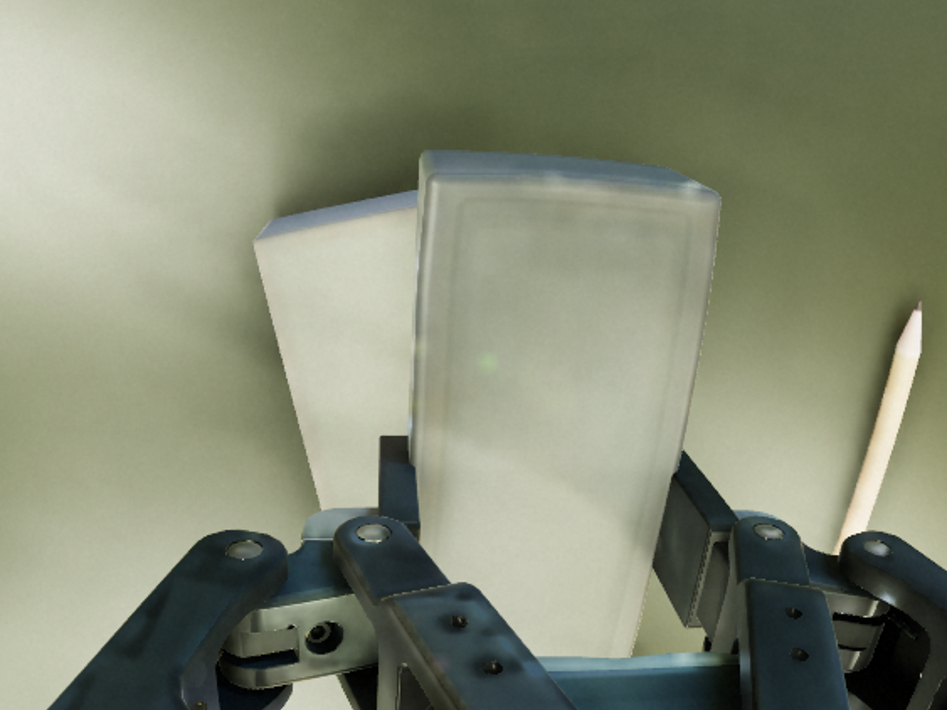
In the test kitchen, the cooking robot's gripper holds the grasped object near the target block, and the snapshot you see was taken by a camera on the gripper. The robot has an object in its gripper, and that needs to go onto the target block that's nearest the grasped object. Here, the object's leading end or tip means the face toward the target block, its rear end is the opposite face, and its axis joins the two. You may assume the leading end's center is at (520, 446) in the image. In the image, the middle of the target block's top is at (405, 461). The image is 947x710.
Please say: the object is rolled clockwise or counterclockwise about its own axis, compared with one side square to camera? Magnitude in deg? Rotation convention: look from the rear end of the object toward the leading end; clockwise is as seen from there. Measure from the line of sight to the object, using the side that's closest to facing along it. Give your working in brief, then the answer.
Across its leading end, its midline runs from (406, 442) to (629, 449)
Square to the camera, that would run from (412, 478) to (628, 413)
So it's rolled about 21° clockwise
=> Clockwise, 21 degrees
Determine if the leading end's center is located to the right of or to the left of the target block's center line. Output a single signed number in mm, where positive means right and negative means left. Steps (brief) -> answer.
Leading end at (520, 446), target block at (405, 461)
Gap along the axis ≈ 24.4 mm
Pushed straight on, it lands at (506, 403)
Its miss has a component of 109.1 px right
Scale that way ≈ 4.02 px/mm
Offset = 109.1 / 4.02 = 27.1 mm
=> 27.1
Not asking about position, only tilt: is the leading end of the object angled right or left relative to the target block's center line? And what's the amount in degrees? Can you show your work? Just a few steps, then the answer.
Leading end at (520, 446)
20 mm back along its center line: (533, 492)
If it were straight, that would be at (534, 489)
The difference has a component of 0.8 px left
At about 5.02 px/mm, that's 0.8 / 5.02 = 0.2 mm
Its rear end leans asin(0.2 / 20) = 1° that way, so its leading end points right
=> Right, 1 degree
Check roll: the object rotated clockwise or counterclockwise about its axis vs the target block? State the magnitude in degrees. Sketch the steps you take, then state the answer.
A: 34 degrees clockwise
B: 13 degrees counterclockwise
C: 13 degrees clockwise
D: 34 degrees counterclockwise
Across its leading end, its midline runs from (406, 442) to (629, 449)
Matched to the target block, that would run from (408, 464) to (630, 427)
So it's rolled about 13° clockwise
=> C
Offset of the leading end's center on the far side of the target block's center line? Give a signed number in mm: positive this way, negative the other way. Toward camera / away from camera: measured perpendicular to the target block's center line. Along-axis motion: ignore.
-11.1
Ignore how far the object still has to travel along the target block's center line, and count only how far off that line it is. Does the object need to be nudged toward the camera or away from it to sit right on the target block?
Away from it
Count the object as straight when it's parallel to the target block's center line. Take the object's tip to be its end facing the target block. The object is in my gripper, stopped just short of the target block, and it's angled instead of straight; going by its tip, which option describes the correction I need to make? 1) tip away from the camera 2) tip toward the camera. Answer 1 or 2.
1
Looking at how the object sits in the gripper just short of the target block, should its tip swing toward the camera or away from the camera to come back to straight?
Its tip should swing 2° away from the camera.
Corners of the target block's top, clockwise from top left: (251, 241), (462, 200), (526, 635), (359, 660)
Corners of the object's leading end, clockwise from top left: (419, 146), (670, 165), (583, 662), (394, 660)
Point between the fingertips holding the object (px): (526, 478)
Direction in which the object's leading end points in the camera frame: [0.04, -0.44, 0.90]
